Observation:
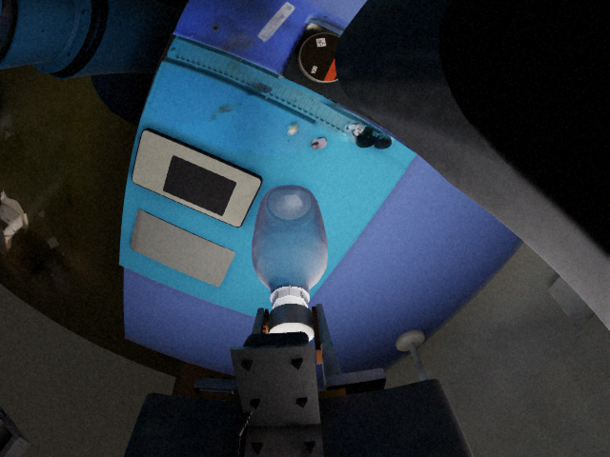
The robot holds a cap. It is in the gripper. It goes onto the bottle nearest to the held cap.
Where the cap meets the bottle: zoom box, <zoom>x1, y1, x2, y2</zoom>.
<zoom>230, 250, 330, 350</zoom>
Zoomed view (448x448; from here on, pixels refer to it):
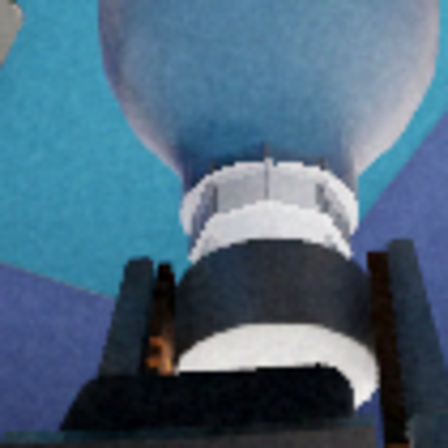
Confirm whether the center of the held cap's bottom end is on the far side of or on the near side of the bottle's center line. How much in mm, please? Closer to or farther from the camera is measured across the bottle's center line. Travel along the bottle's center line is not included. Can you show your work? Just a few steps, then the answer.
Leading end at (274, 294), bottle at (270, 255)
Gap along the axis ≈ 5.0 mm
Pushed straight on, it lands at (273, 269)
Its miss has a component of 14.0 px to the far side
Scale that way ≈ 4.15 px/mm
Offset = 14.0 / 4.15 = 3.4 mm
So: far side, 3.4 mm
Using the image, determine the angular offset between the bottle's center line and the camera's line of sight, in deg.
50°
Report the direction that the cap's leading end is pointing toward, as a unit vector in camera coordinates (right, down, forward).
[-0.05, -0.56, 0.82]
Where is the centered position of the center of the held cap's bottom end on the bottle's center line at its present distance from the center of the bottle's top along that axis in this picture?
(270, 280)
